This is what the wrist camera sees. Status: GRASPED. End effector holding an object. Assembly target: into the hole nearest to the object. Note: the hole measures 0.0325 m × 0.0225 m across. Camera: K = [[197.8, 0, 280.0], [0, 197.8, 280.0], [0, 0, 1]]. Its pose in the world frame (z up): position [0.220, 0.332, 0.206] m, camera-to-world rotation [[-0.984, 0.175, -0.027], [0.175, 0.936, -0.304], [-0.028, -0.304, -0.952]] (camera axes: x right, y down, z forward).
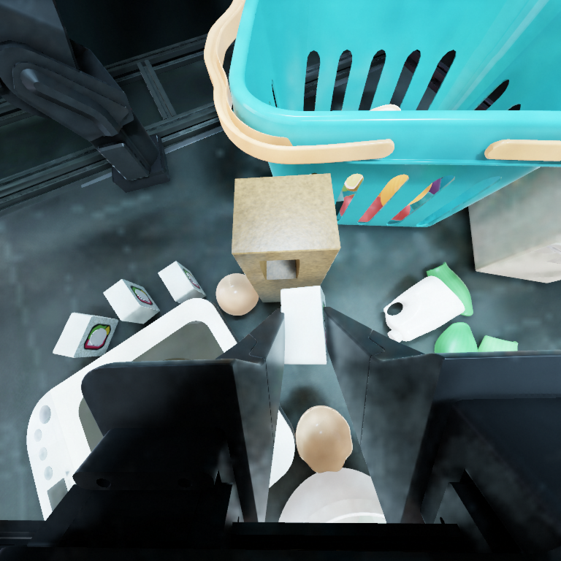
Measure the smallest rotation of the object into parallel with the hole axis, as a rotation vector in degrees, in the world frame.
[3, 0, 0]
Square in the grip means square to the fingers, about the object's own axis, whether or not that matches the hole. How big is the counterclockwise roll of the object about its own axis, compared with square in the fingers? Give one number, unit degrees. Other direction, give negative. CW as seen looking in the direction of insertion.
13
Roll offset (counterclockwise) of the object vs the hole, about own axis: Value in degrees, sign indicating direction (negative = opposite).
14
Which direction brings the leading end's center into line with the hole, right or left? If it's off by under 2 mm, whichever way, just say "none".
Left
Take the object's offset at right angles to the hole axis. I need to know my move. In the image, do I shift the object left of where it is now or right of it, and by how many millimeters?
Left of it, 14 mm
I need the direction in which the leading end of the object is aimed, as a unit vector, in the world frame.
[-0.14, -0.99, 0.05]
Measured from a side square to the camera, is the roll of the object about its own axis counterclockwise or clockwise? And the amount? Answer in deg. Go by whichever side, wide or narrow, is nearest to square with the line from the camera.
Counterclockwise, 9°
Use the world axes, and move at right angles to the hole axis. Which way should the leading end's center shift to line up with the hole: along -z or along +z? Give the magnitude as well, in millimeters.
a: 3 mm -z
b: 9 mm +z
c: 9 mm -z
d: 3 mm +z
a
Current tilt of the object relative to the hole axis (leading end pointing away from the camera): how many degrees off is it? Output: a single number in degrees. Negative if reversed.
-3
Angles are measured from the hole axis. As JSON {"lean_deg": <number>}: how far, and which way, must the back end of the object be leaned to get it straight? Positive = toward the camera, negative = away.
{"lean_deg": 3}
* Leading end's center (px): (304, 292)
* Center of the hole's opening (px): (280, 270)
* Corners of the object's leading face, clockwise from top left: (280, 288), (319, 284), (324, 295), (293, 298)
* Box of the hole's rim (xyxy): [258, 259, 300, 279]
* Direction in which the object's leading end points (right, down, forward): [-0.03, -0.97, 0.26]
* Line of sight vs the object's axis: 79°
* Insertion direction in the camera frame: [-0.03, -0.95, 0.31]
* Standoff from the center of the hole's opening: 15 mm
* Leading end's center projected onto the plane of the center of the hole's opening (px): (303, 268)
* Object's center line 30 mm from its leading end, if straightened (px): (308, 348)
